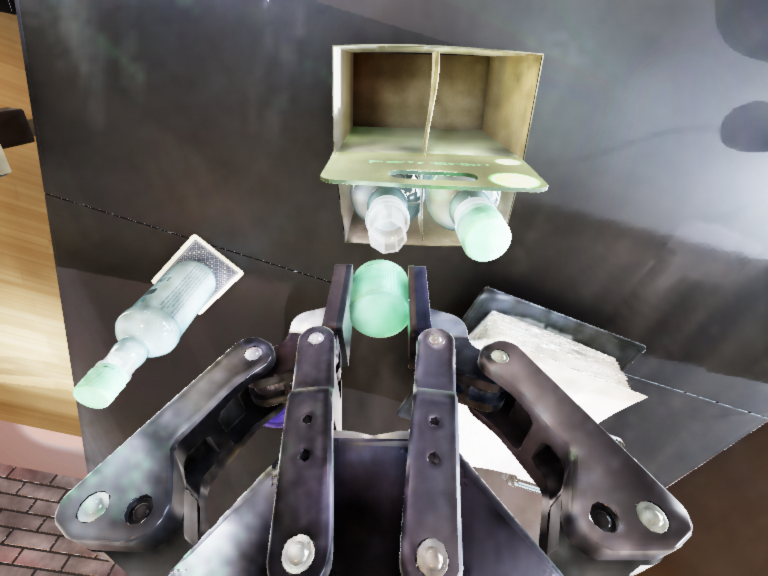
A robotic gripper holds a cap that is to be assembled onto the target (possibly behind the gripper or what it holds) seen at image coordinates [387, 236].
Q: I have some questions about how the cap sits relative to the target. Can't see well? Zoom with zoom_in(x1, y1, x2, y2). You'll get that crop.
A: zoom_in(270, 180, 410, 320)
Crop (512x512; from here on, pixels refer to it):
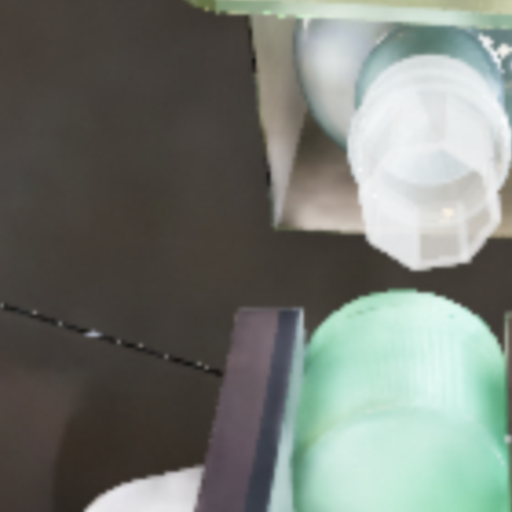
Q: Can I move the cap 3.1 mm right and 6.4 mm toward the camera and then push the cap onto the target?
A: No. Tilt the cap's back end 2° toward the camera, pivoting on its leading end. Then make that move, and guide it straight on.
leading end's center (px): (403, 377)
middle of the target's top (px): (430, 206)
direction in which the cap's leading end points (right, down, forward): [0.01, -0.58, 0.81]
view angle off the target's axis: 25°
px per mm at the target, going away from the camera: 6.5
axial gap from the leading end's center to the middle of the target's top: 35.2 mm
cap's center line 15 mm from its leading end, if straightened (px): (401, 449)
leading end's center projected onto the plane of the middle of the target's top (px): (407, 247)
